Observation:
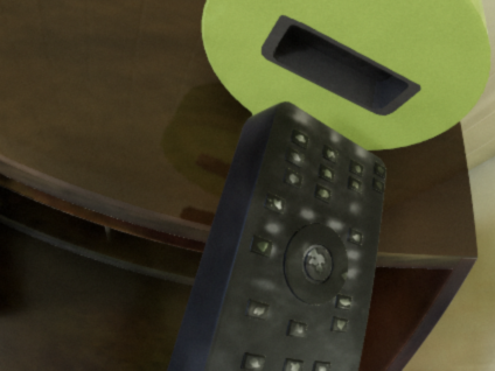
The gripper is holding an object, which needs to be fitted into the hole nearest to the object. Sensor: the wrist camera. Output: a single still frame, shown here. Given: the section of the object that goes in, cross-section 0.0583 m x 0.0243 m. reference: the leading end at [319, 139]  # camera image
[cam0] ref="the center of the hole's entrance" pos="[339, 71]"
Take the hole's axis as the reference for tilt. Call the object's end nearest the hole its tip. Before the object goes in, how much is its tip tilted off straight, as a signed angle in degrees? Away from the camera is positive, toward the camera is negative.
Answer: -3°

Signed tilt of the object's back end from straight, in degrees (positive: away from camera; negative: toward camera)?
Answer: +3°

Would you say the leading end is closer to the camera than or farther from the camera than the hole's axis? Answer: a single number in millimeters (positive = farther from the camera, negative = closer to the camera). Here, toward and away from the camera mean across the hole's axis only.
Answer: 1.0

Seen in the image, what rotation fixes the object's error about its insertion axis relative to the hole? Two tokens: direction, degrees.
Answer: anticlockwise 17

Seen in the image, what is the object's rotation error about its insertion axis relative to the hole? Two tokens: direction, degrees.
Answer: clockwise 17

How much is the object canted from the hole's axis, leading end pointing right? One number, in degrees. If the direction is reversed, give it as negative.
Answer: -3

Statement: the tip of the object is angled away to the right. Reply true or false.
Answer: false

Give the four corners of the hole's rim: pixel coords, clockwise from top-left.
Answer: [292, 22], [410, 84], [378, 111], [269, 57]

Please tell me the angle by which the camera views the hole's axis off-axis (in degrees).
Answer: 48

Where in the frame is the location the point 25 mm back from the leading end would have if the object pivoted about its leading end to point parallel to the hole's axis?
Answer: [304, 196]

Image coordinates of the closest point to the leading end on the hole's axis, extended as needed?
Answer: [323, 139]

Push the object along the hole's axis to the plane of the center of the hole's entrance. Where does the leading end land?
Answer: [336, 72]
